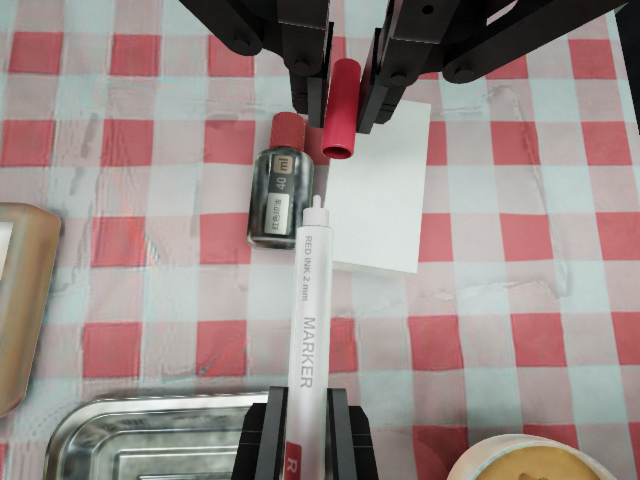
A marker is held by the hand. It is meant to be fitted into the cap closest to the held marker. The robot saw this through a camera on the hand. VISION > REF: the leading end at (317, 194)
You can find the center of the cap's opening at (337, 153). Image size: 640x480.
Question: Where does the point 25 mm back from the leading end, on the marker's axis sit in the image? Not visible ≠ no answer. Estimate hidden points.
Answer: (314, 255)

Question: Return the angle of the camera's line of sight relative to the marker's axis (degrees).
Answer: 72

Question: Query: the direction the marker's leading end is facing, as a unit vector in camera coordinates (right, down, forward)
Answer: [0.05, -0.98, 0.19]

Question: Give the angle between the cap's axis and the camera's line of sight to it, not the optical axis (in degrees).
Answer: 66

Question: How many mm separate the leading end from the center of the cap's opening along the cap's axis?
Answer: 19.1 mm

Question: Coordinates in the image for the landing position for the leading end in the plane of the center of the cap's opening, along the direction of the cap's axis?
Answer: (322, 151)

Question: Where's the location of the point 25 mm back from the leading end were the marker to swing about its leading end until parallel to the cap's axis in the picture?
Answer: (309, 255)

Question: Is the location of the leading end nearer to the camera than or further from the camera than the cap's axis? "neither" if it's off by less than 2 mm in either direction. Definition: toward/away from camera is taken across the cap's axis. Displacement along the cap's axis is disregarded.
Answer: neither

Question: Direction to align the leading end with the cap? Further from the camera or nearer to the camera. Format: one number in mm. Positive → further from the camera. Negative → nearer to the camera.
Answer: 0.1

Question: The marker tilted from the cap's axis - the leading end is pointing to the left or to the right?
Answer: Left
